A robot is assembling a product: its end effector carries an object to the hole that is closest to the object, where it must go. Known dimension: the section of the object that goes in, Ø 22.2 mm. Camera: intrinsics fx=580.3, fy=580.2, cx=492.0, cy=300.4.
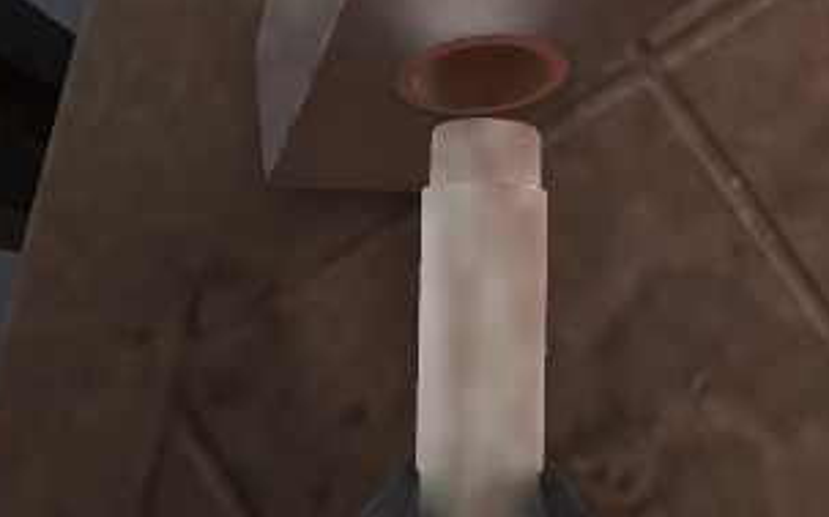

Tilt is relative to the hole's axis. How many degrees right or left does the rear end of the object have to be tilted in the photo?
7° right.

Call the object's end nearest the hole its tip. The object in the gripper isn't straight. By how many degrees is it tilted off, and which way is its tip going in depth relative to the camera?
6°, tip toward the camera

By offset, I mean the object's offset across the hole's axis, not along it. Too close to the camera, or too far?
Too far.

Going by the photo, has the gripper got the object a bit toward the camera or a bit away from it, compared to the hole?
A bit away from the camera, 3 mm.
